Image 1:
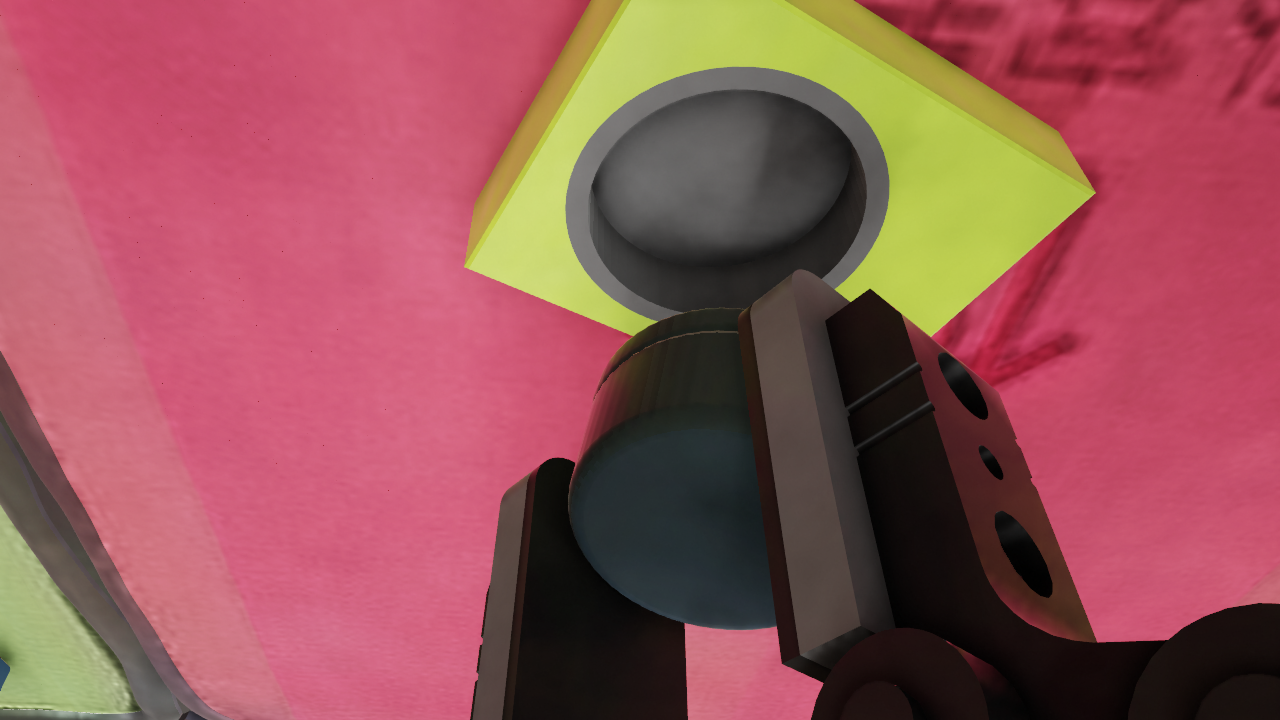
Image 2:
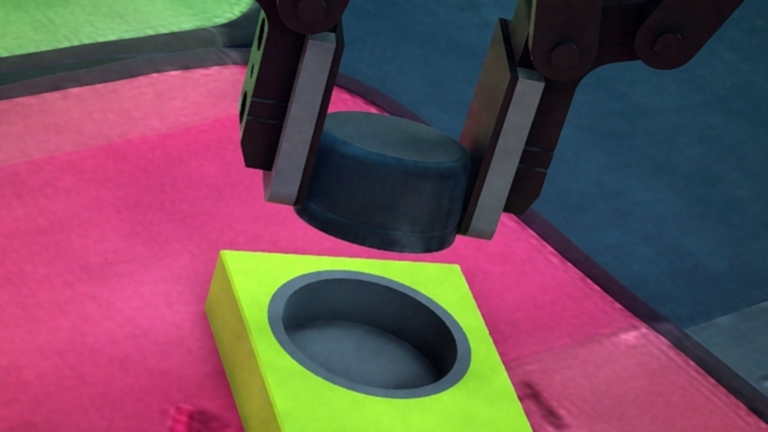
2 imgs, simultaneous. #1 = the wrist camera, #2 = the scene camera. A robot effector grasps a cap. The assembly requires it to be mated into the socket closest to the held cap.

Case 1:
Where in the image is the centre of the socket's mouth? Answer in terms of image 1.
(726, 214)

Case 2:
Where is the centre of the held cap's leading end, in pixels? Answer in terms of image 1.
(732, 423)

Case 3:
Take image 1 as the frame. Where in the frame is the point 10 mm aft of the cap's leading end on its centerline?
(723, 483)

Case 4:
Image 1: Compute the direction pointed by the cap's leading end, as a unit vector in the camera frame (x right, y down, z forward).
[0.17, -0.58, 0.79]

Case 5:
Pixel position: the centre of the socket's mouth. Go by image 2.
(369, 332)

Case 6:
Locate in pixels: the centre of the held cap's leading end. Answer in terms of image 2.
(372, 223)

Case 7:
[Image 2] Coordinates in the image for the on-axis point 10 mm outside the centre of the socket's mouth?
(382, 291)

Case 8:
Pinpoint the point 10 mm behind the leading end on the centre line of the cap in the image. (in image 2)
(384, 174)

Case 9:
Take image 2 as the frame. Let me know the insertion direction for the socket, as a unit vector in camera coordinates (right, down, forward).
[-0.25, 0.81, 0.53]

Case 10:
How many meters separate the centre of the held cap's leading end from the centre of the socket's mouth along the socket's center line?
0.0281 m

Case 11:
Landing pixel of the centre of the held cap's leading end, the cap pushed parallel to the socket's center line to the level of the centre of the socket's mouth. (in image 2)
(337, 340)

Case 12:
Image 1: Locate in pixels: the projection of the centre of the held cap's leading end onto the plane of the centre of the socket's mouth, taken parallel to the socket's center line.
(713, 263)

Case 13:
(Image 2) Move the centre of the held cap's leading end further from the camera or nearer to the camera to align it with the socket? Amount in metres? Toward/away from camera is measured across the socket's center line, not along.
0.0058 m further

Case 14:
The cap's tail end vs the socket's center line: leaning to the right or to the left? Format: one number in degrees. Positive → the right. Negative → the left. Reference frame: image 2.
-3

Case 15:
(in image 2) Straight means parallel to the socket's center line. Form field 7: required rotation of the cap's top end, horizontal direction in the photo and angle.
Right, 3°

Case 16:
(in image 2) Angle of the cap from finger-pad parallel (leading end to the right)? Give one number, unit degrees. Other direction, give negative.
0

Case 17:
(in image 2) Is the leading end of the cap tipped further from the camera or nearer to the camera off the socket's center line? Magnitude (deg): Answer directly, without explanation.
14° nearer

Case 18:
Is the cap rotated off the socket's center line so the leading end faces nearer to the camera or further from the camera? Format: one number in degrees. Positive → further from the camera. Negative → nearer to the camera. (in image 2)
-14
